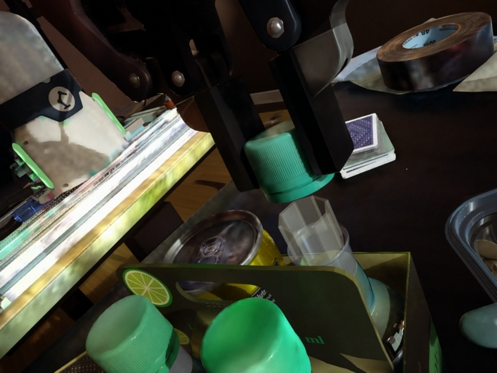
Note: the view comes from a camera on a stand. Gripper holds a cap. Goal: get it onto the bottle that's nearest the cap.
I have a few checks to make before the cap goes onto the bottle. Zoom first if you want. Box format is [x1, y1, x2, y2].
[230, 120, 380, 270]
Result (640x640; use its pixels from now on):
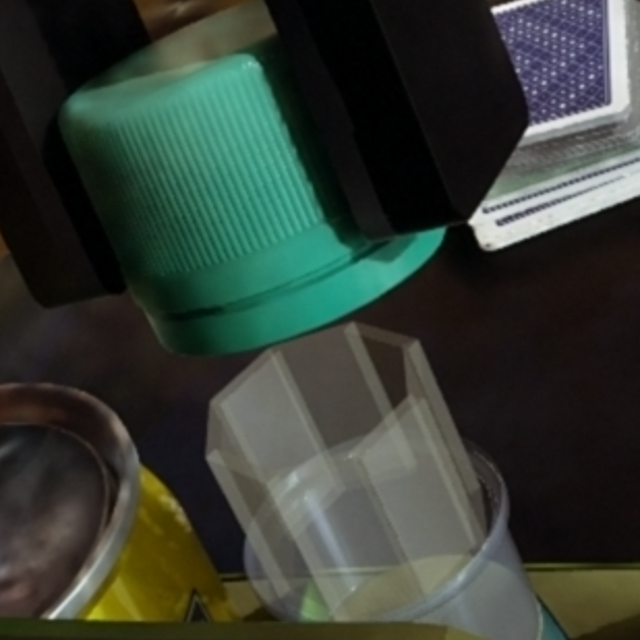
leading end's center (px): (300, 279)

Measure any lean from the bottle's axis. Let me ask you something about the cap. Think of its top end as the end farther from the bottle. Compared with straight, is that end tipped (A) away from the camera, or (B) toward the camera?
A

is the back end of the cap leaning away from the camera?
yes
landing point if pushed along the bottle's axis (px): (349, 388)
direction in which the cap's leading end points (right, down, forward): [0.42, 0.87, 0.26]
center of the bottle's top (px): (312, 398)

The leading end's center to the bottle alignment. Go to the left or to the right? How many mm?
3 mm left

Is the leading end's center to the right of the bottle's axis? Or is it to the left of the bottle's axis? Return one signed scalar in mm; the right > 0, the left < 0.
3

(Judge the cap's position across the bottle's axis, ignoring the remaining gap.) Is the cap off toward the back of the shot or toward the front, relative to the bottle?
Toward the front
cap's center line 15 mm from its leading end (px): (227, 114)
